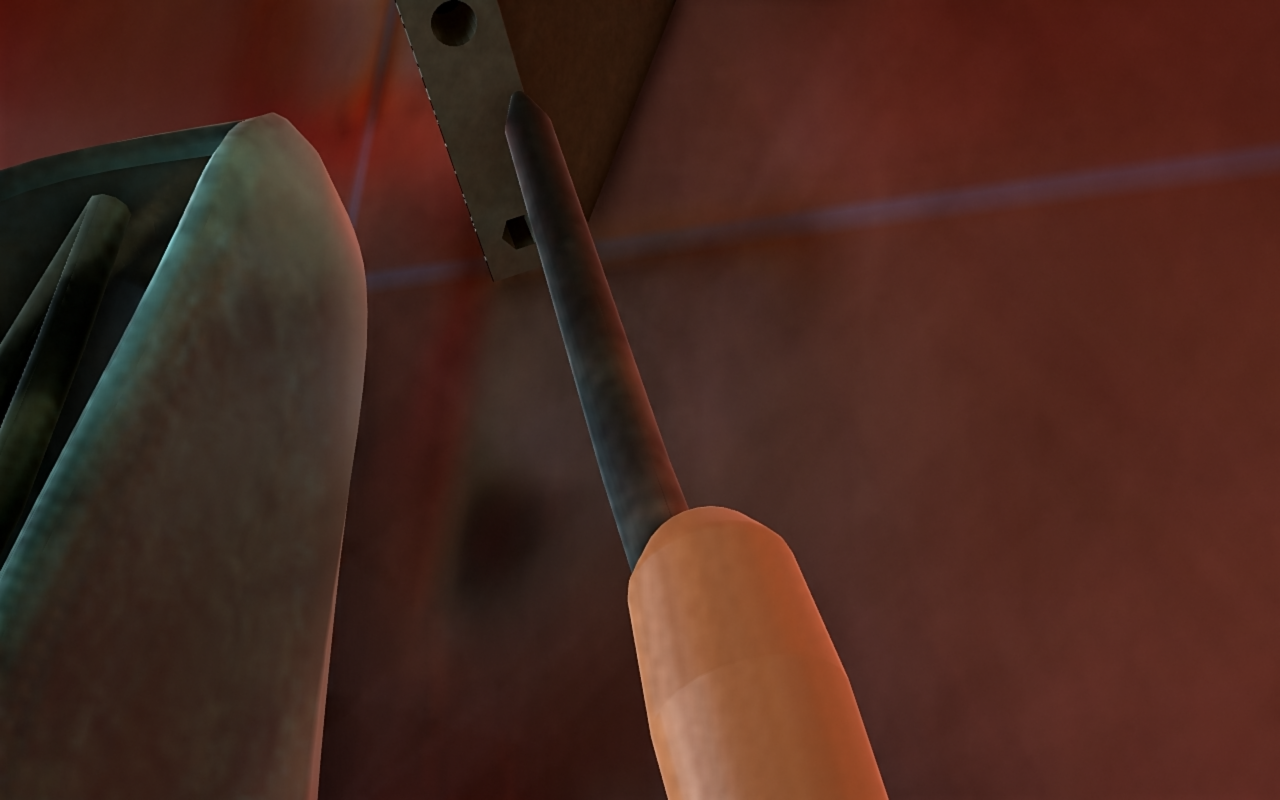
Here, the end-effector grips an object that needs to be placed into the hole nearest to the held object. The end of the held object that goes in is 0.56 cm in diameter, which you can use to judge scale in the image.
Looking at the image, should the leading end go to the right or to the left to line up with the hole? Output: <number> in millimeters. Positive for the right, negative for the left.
-3.6
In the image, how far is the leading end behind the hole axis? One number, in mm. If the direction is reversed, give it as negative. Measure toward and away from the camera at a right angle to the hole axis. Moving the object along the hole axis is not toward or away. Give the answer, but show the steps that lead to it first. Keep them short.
Leading end at (519, 98), hole at (454, 23)
Gap along the axis ≈ 23.5 mm
Pushed straight in, it lands at (488, 36)
Its miss has a component of 25.9 px away from the viewer
Scale that way ≈ 7.29 px/mm
Offset = 25.9 / 7.29 = 3.6 mm
So: 3.6
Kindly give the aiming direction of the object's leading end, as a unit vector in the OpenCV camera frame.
[-0.21, -0.66, 0.73]
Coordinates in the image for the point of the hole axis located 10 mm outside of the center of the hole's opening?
(464, 47)
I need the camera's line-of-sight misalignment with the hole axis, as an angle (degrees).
19 deg
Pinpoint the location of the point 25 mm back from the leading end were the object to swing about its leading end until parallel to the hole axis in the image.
(562, 185)
